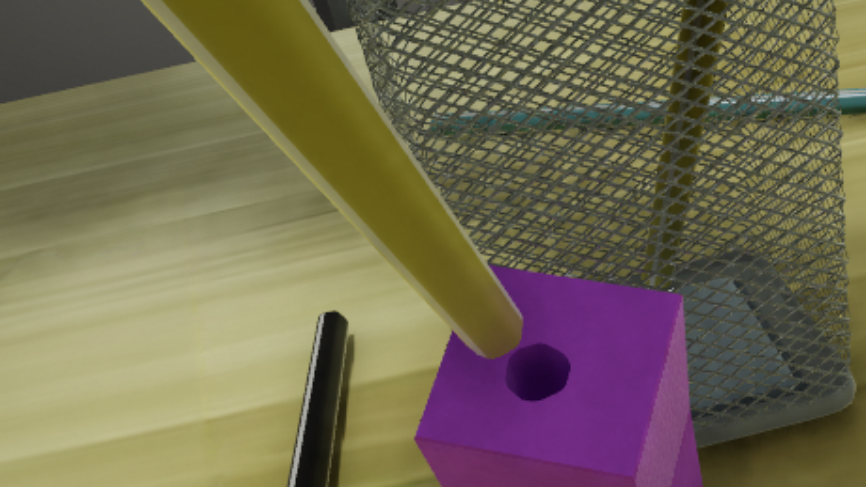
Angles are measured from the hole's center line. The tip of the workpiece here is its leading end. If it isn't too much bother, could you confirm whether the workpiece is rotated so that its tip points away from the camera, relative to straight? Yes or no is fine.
Yes

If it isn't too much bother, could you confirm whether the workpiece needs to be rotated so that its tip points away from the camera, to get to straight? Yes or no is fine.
No

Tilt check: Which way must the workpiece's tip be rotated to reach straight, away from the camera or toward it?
The tip must be rotated 15° toward the camera.

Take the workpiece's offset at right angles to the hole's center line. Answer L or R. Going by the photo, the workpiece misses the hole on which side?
L

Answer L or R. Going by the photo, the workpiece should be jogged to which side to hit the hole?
R

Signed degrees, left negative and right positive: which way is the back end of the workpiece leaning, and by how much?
-6°

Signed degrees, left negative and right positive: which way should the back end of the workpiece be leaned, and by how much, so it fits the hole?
+6°

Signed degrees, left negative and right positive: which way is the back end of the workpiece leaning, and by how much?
-6°
